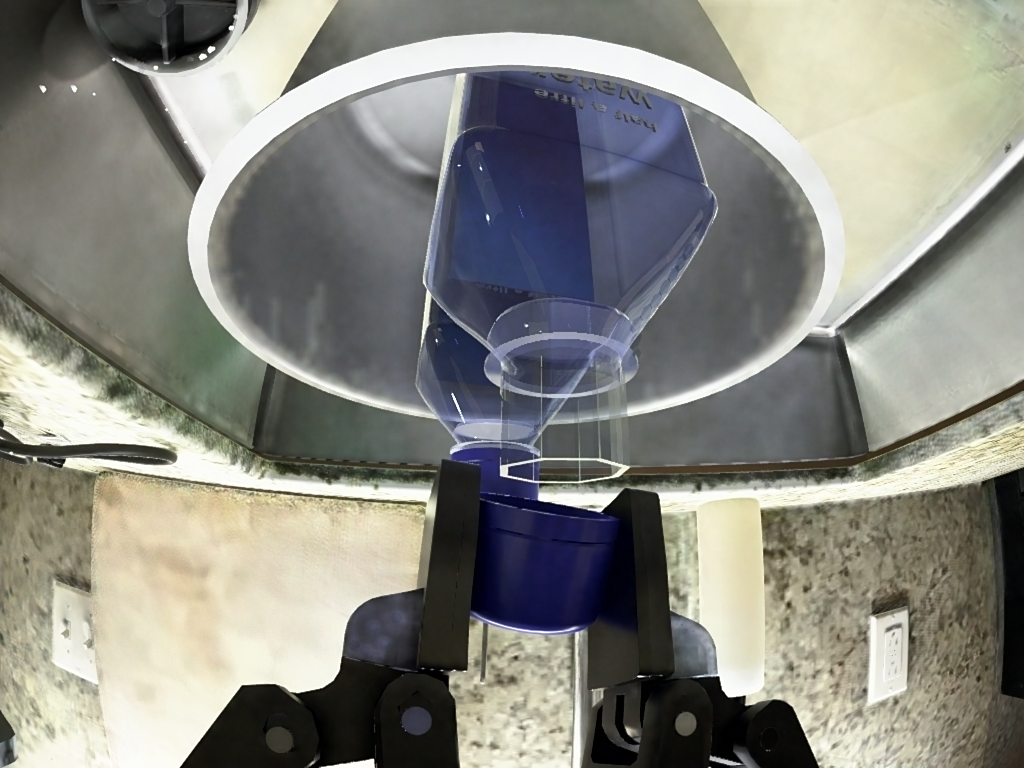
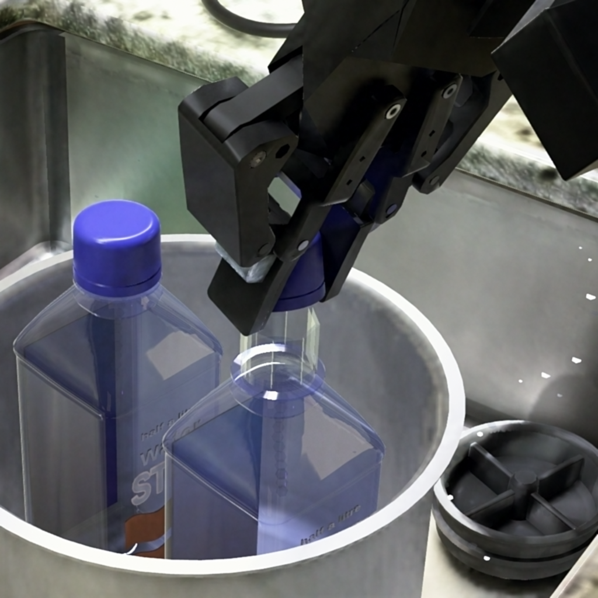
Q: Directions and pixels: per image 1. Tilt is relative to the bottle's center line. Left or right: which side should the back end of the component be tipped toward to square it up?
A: Right
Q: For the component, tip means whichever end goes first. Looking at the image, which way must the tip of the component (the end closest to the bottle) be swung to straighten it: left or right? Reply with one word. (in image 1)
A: left
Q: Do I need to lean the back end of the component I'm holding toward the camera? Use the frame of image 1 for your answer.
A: Yes.
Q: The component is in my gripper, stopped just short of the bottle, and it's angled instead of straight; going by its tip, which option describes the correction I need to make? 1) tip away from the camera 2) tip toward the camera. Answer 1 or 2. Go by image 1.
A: 1
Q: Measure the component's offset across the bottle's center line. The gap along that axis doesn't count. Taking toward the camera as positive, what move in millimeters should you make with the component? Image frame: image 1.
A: 3.5 mm
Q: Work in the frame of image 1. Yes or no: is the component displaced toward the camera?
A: No
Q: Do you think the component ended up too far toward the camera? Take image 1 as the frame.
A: No
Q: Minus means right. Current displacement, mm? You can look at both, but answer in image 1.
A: 4.3 mm
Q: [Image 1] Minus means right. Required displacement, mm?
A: -4.3 mm
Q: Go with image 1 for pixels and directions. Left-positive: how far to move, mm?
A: -4.3 mm
